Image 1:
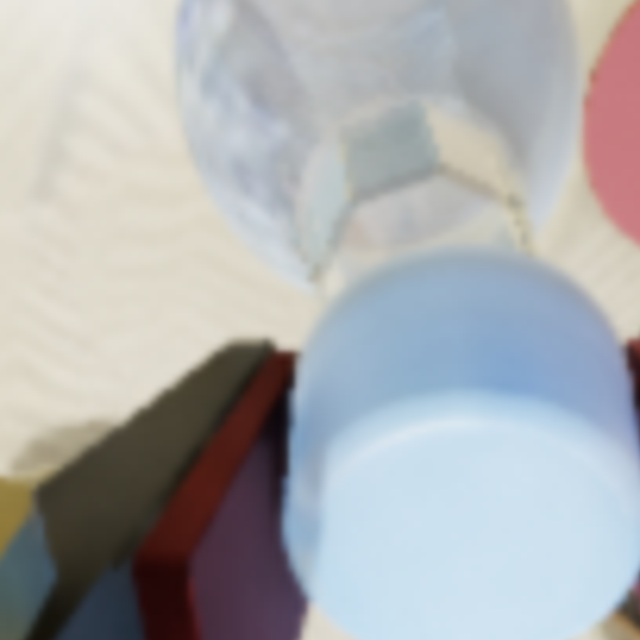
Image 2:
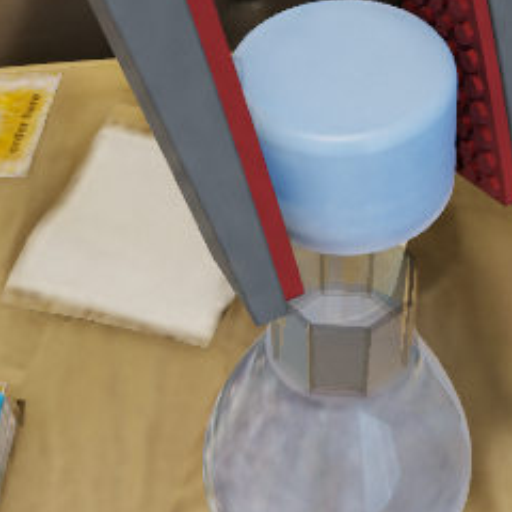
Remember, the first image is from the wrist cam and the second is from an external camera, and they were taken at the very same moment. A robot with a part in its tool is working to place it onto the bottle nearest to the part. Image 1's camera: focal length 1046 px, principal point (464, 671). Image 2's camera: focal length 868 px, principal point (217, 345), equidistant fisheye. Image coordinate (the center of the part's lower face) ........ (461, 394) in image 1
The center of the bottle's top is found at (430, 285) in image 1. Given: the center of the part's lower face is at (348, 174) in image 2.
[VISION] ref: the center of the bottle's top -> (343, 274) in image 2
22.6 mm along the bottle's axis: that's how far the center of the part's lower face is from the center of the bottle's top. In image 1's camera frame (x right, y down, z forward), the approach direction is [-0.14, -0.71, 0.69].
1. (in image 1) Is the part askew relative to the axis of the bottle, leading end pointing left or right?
Right
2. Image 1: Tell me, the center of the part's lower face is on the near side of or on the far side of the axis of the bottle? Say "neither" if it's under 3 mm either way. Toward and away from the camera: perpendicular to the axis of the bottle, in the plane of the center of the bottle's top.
neither
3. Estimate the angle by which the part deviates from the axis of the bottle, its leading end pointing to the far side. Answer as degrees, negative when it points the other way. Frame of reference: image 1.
-3
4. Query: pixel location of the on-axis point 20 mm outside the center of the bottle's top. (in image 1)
(454, 379)
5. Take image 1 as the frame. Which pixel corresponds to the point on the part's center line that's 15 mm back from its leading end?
(467, 497)
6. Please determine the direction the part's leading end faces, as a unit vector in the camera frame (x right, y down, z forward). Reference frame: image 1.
[-0.04, -0.77, 0.63]
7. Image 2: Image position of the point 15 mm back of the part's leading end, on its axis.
(342, 102)
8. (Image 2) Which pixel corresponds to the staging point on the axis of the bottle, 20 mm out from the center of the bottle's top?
(345, 187)
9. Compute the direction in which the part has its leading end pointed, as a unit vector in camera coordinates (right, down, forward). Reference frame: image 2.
[0.16, 0.51, 0.84]
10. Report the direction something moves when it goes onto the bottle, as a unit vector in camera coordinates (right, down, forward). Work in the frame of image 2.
[0.09, 0.61, 0.79]
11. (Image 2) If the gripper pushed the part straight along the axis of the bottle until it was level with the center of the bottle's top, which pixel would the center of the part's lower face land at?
(346, 274)
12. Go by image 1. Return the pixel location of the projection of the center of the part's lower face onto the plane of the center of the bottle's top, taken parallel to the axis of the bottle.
(433, 286)
